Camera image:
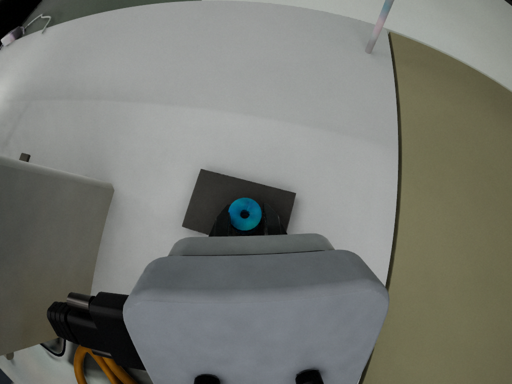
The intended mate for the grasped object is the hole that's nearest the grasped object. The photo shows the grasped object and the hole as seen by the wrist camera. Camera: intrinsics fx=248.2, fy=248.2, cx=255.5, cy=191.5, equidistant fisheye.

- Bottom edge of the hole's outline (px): (246, 236)
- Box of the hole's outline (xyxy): [231, 206, 261, 235]
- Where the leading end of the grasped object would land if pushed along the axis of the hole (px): (246, 221)
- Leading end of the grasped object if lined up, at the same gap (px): (245, 219)

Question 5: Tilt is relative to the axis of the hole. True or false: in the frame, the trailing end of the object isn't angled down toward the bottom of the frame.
True

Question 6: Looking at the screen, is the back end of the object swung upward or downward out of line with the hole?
upward
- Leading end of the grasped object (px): (245, 219)
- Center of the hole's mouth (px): (246, 221)
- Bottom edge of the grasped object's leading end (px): (245, 234)
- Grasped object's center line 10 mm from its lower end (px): (245, 216)
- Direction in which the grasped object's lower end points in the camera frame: [-0.02, 0.31, 0.95]
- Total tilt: 5°
